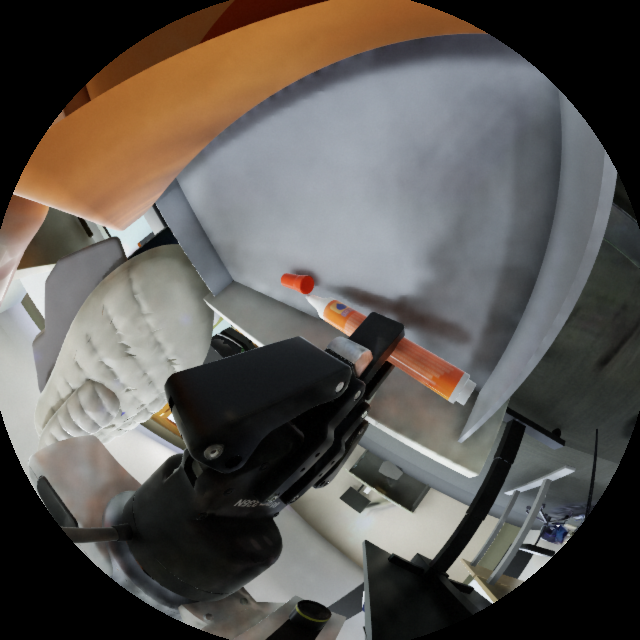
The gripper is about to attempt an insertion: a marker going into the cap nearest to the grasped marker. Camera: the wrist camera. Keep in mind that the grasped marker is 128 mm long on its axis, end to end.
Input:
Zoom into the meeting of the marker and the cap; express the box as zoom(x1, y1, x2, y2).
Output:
zoom(270, 250, 370, 350)
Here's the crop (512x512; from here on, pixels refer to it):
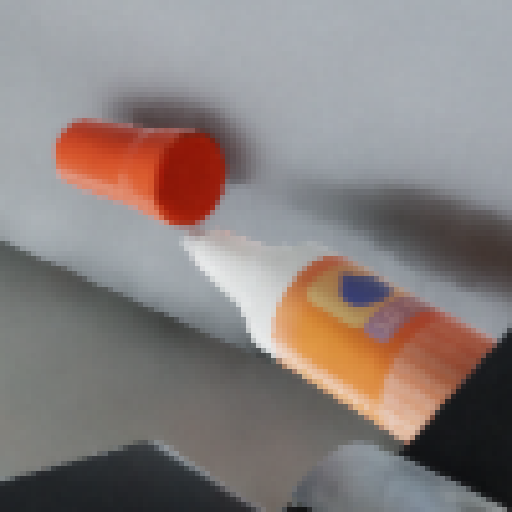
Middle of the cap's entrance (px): (190,179)
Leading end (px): (188,236)
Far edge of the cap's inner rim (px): (220,188)
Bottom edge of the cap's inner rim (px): (178,221)
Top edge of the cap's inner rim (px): (202,137)
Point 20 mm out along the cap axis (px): (288,205)
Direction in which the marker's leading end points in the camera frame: [-0.63, -0.42, 0.65]
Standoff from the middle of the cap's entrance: 0.9 mm
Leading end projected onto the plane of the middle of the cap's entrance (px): (184,235)
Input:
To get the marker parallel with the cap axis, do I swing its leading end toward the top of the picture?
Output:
No
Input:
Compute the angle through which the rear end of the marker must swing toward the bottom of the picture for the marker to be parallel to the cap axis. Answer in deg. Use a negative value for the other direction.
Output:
-9
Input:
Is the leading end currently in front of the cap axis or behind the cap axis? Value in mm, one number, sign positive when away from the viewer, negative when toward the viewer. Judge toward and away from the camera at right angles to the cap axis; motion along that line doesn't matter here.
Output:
2.0
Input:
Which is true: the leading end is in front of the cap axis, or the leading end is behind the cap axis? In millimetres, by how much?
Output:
2.0 mm behind
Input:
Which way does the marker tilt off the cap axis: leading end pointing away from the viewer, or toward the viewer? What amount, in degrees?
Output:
1° away
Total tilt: 9°
